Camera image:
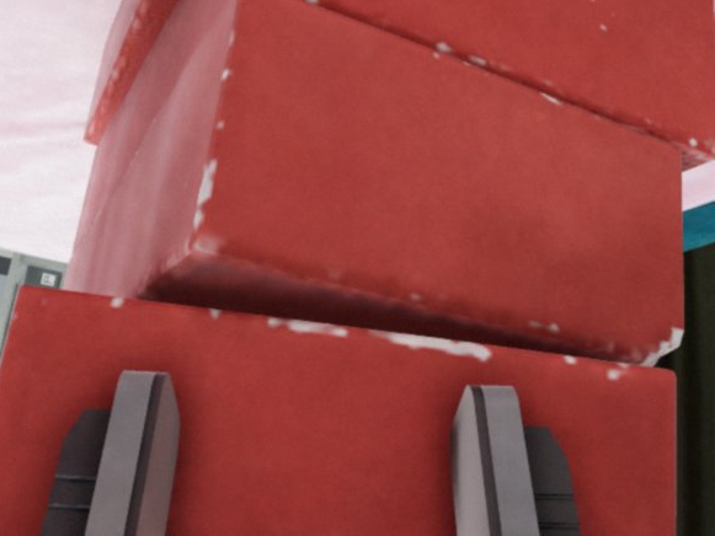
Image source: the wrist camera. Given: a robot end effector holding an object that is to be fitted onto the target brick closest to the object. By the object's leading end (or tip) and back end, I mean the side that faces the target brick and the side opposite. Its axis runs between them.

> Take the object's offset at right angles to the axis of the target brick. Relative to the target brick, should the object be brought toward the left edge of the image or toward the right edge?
It should be brought toward the left edge.
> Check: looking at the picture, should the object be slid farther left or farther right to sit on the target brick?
Farther left
